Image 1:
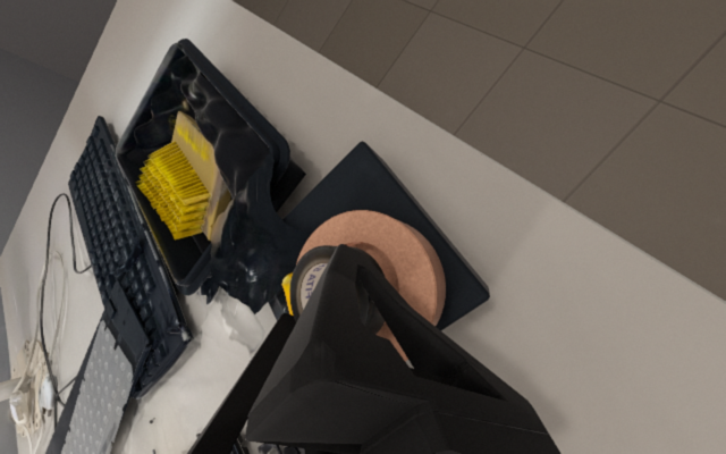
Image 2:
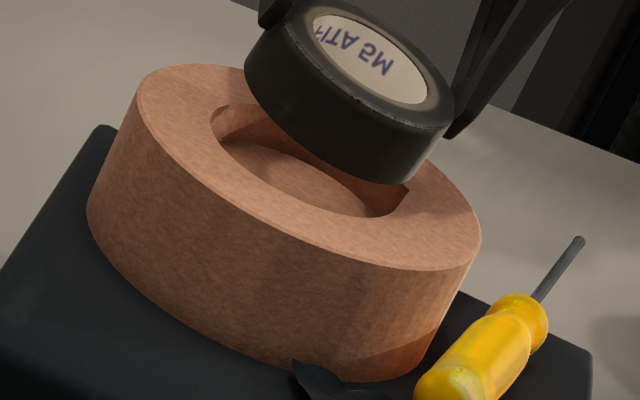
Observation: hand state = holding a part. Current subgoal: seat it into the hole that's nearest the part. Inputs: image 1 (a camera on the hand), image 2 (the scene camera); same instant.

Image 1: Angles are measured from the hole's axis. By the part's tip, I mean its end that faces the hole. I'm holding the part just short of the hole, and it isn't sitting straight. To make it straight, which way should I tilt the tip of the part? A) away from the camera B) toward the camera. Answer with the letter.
A
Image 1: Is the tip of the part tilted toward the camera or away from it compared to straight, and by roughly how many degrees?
Toward the camera, 9.2°
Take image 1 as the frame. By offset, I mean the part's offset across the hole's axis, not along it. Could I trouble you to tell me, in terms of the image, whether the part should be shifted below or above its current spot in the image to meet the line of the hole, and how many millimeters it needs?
Above, 2.9 mm
